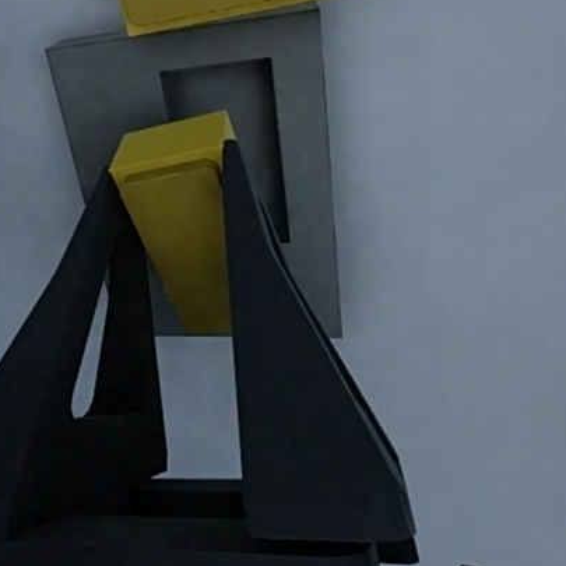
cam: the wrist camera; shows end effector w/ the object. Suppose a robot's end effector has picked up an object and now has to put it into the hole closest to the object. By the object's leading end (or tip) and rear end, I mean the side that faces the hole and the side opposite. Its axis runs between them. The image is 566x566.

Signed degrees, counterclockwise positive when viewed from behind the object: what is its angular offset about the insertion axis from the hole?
+8
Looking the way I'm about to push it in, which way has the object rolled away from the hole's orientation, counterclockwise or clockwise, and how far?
Counterclockwise, 8°.
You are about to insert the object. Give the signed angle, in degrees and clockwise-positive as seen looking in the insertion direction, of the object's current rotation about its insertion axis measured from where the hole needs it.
-8°
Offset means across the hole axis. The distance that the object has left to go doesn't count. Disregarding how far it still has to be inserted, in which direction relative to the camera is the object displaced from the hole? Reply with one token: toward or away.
away
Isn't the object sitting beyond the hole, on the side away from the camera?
Yes
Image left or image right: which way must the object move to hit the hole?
Image right
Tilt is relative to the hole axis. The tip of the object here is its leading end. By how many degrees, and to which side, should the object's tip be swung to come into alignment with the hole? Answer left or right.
3 degrees, right
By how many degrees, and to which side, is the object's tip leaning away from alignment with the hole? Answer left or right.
3 degrees, left
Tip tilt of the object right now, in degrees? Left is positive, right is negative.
+3°
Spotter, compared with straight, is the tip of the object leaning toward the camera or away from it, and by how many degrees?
Toward the camera, 8°
